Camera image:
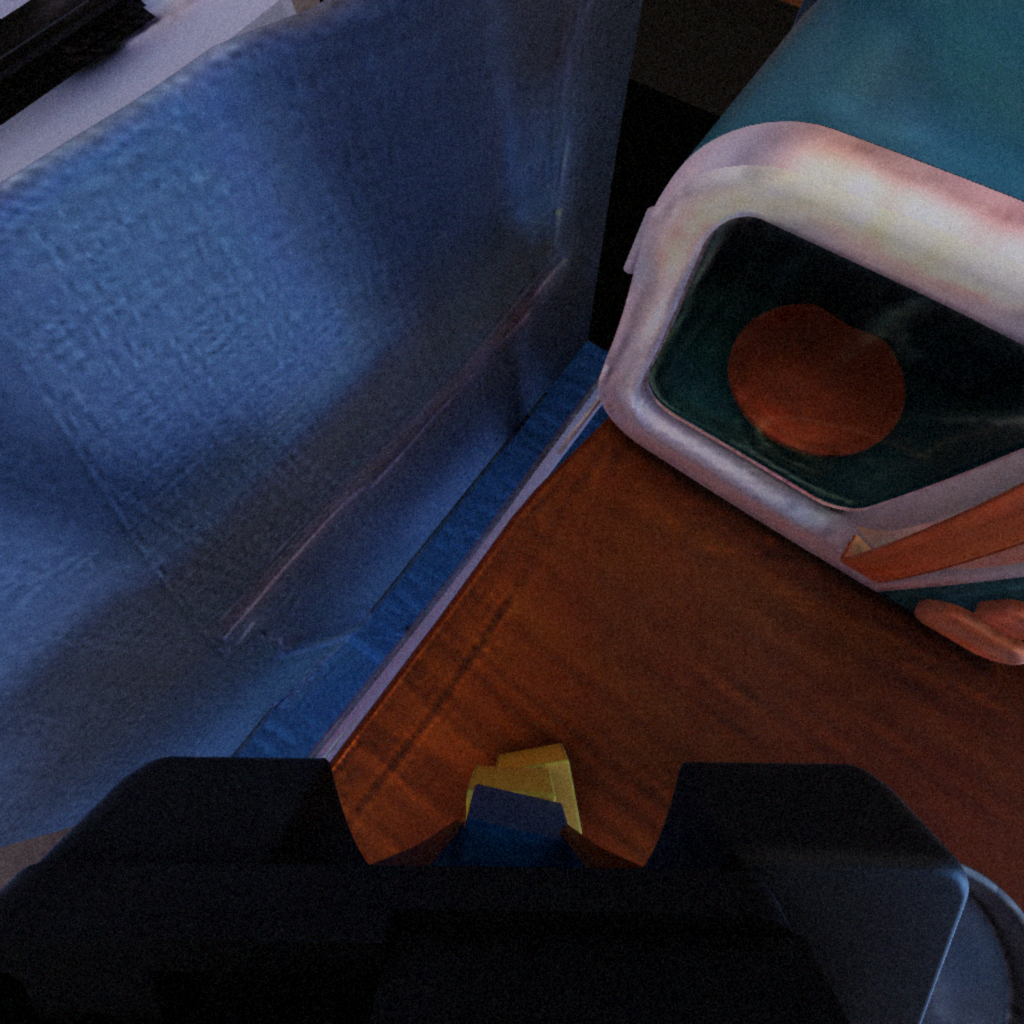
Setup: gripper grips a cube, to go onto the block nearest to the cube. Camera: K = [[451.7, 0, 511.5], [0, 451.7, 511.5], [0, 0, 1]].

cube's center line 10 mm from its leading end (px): (509, 860)
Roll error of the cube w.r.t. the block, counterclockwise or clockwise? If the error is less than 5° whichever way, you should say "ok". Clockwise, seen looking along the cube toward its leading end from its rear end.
clockwise
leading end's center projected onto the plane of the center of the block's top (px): (509, 843)
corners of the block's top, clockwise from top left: (466, 790), (555, 791), (557, 905), (462, 904)
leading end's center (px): (509, 844)
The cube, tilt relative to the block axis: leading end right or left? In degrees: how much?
1° left
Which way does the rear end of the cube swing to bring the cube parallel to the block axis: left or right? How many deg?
1° left
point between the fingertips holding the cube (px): (506, 834)
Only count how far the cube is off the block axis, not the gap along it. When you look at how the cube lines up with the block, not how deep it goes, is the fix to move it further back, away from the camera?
Yes
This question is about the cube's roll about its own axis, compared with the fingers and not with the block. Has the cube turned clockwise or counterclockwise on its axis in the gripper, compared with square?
clockwise
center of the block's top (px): (510, 846)
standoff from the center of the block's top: 1 mm
